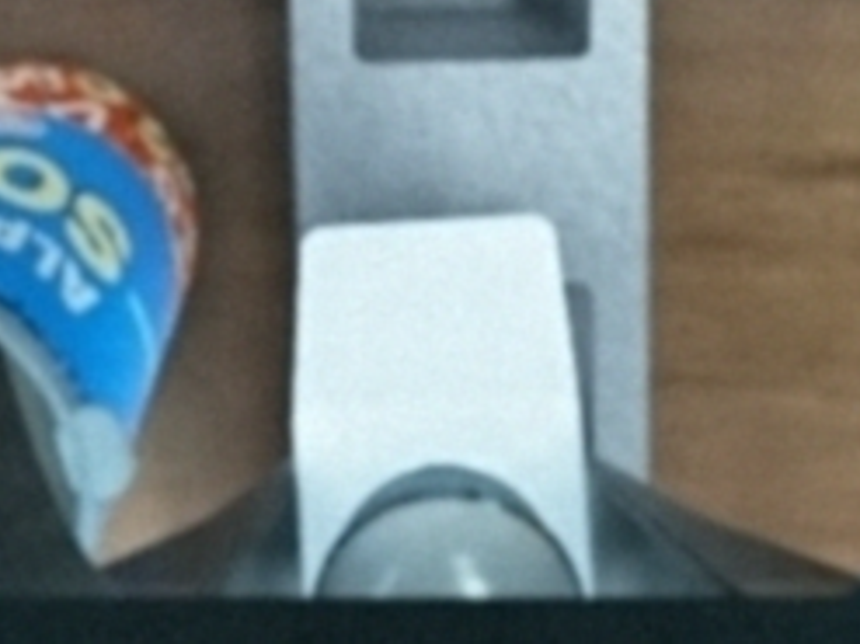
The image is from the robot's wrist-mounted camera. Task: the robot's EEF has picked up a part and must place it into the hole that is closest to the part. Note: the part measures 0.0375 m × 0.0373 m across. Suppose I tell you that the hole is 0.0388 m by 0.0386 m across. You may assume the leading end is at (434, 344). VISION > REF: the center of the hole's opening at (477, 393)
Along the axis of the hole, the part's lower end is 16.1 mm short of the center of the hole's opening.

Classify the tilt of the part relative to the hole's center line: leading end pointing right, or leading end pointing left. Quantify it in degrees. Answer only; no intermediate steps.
0°
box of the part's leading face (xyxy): [304, 213, 566, 475]
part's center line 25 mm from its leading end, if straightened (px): (441, 449)
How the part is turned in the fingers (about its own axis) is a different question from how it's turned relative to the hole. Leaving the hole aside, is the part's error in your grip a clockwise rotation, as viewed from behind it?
No
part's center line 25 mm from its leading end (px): (438, 424)
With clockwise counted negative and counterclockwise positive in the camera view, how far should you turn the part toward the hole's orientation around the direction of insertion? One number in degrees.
-3°
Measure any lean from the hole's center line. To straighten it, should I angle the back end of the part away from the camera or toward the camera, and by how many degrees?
Away from the camera, 8 degrees
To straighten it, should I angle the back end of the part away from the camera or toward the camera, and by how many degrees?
Away from the camera, 8 degrees
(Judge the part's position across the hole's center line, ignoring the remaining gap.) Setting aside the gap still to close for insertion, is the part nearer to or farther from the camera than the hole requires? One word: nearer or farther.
nearer
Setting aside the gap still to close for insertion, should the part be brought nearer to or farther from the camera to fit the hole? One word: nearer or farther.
farther
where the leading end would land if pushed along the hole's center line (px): (431, 290)
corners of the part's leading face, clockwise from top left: (304, 227), (548, 213), (566, 461), (320, 475)
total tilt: 8°
